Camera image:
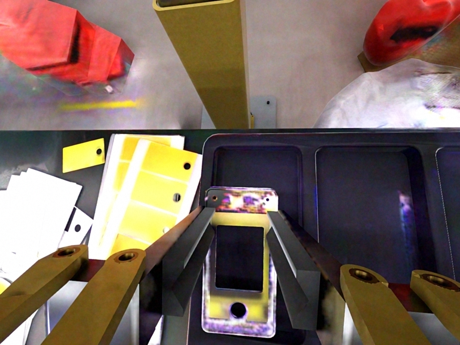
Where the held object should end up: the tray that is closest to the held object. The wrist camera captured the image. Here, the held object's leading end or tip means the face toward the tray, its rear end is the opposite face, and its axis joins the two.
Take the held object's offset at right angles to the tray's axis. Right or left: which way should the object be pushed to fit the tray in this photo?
It should be pushed to the right.
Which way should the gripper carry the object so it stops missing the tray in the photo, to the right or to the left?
It should carry it to the right.
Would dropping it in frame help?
No
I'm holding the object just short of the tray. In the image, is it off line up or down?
down
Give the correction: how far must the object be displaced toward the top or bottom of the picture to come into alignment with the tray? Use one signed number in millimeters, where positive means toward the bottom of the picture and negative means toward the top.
-15.4 mm
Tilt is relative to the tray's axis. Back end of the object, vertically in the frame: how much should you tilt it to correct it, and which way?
9°, up
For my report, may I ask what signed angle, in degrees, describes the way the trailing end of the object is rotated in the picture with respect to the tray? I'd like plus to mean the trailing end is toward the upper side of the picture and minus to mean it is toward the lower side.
-9°
